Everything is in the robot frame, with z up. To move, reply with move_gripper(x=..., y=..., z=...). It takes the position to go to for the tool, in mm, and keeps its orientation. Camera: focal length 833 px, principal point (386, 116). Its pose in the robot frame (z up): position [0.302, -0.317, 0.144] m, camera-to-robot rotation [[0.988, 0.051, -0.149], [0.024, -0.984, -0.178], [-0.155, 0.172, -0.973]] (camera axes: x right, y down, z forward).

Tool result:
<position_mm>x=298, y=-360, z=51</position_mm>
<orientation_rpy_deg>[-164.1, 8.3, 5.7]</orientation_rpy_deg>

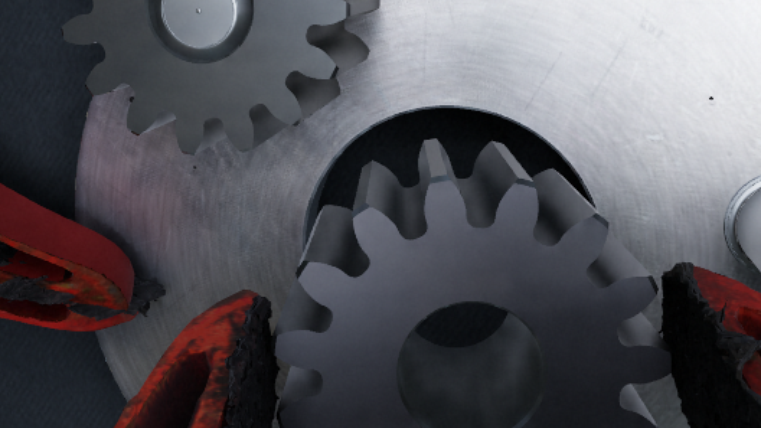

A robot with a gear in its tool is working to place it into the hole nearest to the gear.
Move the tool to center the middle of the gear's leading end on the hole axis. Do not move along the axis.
move_gripper(x=295, y=-365, z=51)
